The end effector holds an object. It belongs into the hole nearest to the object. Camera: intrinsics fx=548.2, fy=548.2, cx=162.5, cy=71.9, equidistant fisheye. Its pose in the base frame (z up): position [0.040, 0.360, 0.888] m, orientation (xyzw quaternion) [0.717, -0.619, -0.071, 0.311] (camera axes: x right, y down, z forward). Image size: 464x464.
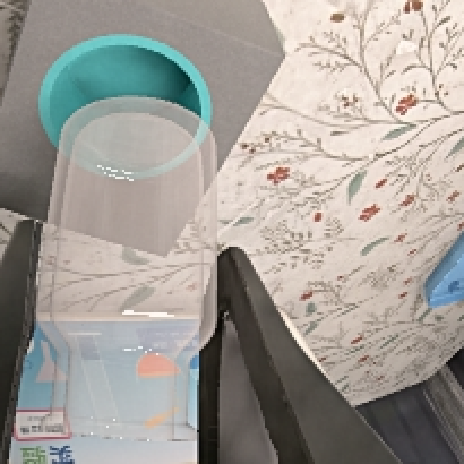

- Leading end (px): (138, 133)
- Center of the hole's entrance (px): (124, 113)
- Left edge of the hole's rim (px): (48, 105)
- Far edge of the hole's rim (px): (119, 171)
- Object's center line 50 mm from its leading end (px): (125, 310)
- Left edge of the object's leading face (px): (67, 126)
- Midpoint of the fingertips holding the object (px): (129, 255)
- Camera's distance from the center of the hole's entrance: 16.0 cm
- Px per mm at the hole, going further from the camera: 2.8
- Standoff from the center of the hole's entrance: 8.1 mm
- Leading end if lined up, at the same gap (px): (122, 129)
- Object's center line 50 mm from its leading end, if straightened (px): (128, 273)
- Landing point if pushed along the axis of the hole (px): (140, 116)

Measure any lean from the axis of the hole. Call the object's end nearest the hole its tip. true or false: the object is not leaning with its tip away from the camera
true

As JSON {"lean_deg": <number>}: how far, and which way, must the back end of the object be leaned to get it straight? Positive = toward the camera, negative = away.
{"lean_deg": 23}

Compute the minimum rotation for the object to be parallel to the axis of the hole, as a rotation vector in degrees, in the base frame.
[-3, 22, -7]

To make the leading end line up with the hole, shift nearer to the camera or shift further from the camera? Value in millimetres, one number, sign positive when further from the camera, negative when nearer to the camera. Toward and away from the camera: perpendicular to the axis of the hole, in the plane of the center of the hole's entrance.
-0.6

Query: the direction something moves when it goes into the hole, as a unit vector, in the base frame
[0.00, -0.30, -0.95]
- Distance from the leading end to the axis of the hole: 4.7 mm
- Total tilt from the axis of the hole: 23°
